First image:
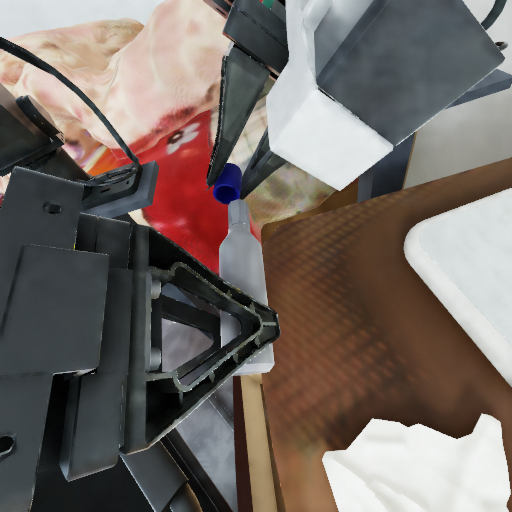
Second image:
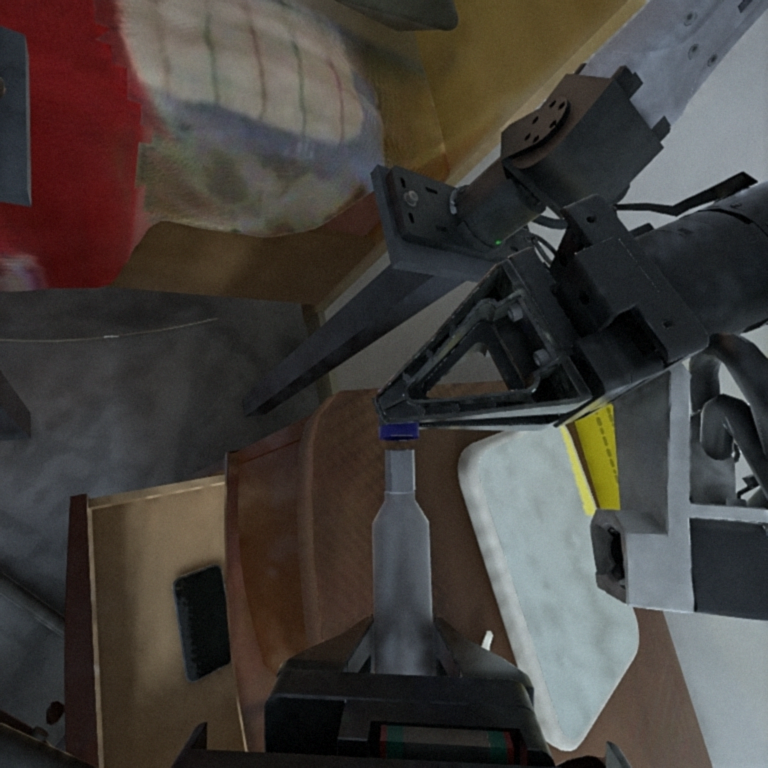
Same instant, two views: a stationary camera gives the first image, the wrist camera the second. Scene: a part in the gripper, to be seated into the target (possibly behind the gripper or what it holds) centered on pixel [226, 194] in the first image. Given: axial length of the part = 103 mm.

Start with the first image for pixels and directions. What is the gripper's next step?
Tilt the part's rear end 8° left and 4° to the near side, pivoting on its leading end. Move the part 0.0089 m left and 0.0045 m to the near side. Then slide it straight in.
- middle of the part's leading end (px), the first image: [238, 206]
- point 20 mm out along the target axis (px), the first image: [222, 217]
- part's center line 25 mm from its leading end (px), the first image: [240, 237]
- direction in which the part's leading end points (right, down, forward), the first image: [-0.08, -0.88, 0.47]
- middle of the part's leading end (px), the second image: [399, 449]
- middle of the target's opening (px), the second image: [398, 438]
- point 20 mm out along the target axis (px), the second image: [400, 484]
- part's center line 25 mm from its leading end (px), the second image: [401, 505]
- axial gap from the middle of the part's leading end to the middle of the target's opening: 0.0041 m
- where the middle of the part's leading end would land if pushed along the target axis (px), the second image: [399, 441]
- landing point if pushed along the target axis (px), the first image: [238, 201]
